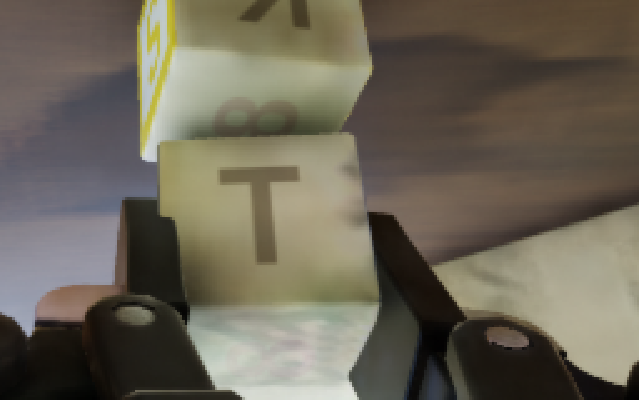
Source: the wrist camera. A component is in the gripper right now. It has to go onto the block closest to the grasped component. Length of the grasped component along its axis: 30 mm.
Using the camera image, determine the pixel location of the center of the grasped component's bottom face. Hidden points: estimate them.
[251, 194]
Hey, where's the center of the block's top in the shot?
[250, 120]
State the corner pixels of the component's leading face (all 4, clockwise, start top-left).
[156, 136], [356, 130], [337, 246], [161, 249]
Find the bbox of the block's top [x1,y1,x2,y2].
[138, 45, 377, 183]
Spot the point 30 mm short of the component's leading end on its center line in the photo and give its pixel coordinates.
[265, 356]
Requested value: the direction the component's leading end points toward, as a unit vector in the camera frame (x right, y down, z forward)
[0.05, -0.78, 0.62]
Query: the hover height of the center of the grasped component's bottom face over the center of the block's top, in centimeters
0.27 cm
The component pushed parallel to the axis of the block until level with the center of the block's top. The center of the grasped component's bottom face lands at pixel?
[250, 180]
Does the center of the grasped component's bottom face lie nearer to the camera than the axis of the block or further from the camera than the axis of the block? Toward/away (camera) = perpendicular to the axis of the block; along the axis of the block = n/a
Further
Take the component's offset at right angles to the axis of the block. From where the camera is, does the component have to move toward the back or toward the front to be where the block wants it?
front
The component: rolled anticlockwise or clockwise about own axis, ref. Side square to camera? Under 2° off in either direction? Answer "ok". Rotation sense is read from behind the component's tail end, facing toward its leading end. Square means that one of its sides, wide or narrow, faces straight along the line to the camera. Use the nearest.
Clockwise
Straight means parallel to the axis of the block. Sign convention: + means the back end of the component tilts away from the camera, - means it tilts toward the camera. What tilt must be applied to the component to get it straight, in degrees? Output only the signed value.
+3.6
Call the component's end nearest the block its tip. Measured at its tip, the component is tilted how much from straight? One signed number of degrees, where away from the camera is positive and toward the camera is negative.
+3.6°
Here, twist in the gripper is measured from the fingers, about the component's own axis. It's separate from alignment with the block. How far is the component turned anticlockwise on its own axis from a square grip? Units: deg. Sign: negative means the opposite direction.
+9.1
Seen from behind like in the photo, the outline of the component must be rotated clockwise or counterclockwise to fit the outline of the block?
clockwise
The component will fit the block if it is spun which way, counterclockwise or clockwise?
clockwise
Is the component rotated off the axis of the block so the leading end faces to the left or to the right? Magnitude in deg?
Left, 0.5°
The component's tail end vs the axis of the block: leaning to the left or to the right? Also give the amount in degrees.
Right, 0.5°
